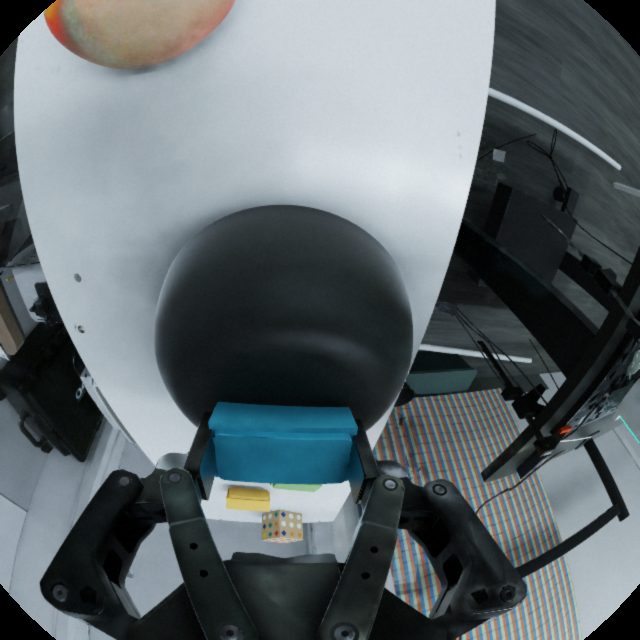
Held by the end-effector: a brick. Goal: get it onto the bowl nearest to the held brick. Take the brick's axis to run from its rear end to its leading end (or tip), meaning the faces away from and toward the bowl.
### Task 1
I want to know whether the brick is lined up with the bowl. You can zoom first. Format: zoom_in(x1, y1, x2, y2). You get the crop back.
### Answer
zoom_in(100, 220, 450, 570)
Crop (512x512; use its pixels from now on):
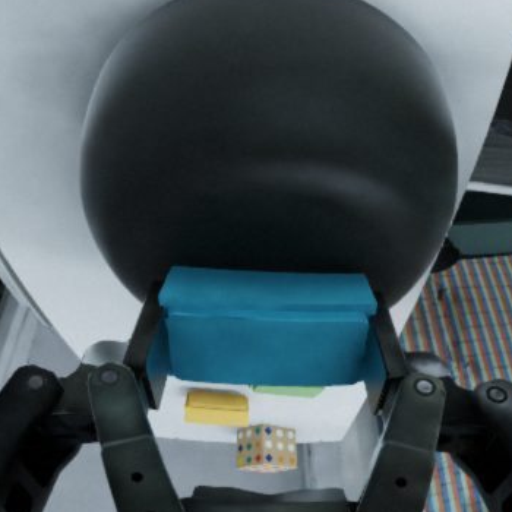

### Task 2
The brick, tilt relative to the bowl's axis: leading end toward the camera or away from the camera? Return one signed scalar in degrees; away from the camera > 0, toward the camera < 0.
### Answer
26

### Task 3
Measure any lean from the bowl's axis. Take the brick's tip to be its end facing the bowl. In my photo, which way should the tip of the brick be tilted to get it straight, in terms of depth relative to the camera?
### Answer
Toward the camera

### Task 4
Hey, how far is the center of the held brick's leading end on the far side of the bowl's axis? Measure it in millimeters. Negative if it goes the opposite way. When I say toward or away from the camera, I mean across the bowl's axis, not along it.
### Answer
4.0

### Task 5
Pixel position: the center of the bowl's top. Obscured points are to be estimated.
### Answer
[265, 284]

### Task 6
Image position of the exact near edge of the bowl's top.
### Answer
[267, 176]

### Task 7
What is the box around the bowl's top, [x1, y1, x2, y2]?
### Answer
[122, 177, 409, 346]

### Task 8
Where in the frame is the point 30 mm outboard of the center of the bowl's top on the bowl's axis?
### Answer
[265, 363]

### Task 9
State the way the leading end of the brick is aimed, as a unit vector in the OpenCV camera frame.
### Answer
[-0.11, -0.19, 0.98]

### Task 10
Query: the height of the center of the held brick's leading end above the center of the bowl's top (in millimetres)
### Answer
8.7 mm

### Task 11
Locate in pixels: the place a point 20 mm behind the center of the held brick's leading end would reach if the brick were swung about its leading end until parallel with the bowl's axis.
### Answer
[267, 364]

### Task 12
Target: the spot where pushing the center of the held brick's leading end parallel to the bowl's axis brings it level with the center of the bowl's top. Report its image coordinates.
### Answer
[267, 291]
